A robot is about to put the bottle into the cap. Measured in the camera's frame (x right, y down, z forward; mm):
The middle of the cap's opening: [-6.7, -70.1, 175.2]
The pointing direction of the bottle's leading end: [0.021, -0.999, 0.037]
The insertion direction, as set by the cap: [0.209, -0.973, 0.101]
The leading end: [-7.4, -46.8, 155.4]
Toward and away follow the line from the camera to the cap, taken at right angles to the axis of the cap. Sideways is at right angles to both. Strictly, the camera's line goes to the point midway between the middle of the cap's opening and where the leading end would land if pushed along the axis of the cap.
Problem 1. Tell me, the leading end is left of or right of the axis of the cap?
Right
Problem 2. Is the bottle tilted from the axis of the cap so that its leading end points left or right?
Left
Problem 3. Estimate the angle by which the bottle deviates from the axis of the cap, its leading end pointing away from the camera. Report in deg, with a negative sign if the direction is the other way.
-2.3
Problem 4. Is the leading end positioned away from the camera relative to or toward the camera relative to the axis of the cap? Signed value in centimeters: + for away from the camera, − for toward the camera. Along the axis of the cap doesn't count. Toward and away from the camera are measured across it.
-1.8
